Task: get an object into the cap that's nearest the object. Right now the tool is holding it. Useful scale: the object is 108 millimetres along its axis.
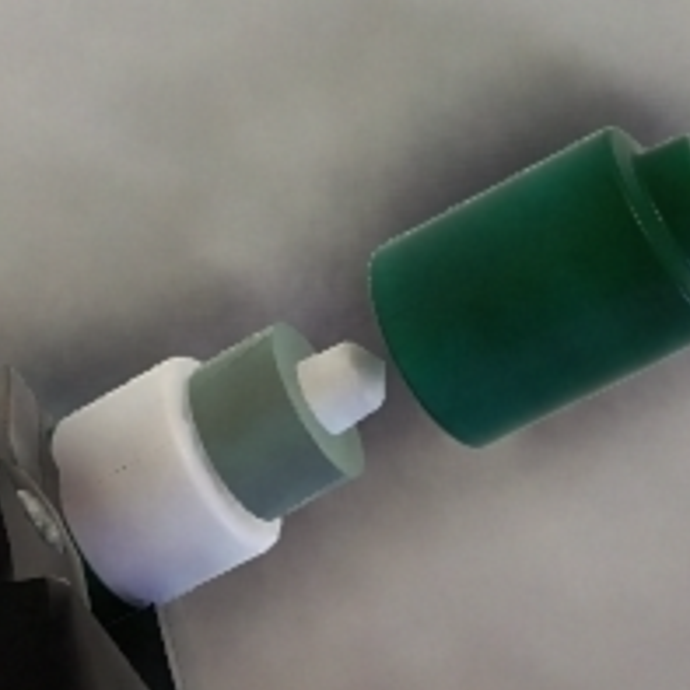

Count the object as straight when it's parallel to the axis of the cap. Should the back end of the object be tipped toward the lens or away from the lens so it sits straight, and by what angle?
Away from the lens, 7°
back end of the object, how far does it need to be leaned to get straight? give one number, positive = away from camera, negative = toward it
+7°
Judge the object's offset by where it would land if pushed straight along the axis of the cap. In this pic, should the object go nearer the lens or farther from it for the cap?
Farther
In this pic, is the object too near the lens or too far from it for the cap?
Too near
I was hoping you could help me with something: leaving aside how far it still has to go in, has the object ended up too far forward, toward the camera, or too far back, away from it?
forward
